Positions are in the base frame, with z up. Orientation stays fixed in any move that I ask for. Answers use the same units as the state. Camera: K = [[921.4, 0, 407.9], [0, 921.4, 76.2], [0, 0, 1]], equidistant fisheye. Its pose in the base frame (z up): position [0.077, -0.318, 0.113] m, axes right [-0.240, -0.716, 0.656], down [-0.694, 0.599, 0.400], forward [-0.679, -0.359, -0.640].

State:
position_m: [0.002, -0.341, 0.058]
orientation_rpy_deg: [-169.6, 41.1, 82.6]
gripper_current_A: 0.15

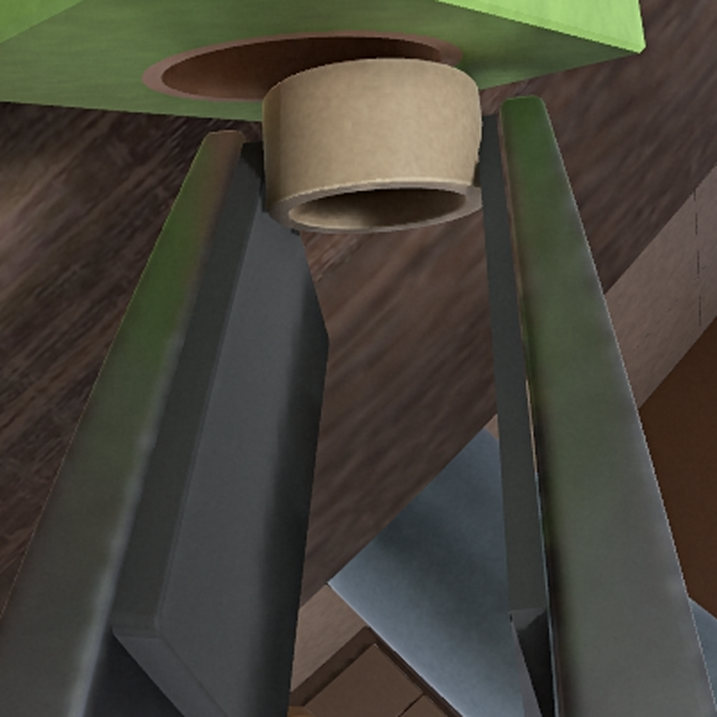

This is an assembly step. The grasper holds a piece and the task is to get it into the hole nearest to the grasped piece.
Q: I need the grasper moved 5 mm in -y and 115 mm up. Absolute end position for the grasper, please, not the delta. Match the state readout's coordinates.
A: [0.002, -0.346, 0.173]
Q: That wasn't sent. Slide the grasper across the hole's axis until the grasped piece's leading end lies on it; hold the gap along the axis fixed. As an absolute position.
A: [0.007, -0.335, 0.057]
